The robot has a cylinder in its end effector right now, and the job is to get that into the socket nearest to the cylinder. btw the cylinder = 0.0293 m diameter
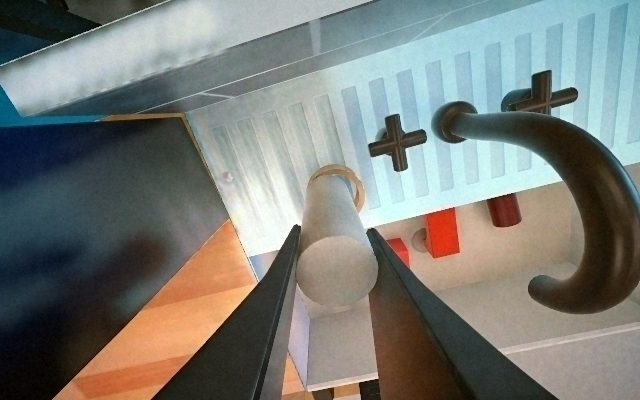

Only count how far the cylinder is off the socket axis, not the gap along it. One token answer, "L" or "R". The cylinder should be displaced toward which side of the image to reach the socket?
R
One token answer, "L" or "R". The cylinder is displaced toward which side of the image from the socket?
L
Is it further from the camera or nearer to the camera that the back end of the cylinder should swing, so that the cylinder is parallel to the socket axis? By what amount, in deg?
1 degree further
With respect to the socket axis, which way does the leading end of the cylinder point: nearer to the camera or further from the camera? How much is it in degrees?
1 degree further
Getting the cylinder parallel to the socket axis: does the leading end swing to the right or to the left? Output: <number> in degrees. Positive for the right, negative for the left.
1
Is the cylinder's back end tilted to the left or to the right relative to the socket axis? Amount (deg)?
1 degree right
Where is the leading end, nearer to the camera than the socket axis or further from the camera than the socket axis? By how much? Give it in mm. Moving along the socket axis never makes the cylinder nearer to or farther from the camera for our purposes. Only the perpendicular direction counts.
2.3 mm nearer
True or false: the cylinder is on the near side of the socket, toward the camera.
True
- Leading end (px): (327, 195)
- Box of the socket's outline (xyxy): [311, 174, 359, 219]
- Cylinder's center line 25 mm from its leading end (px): (328, 208)
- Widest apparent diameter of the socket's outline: 48 px
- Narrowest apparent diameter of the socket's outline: 45 px
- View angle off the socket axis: 19 degrees
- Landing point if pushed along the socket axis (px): (327, 195)
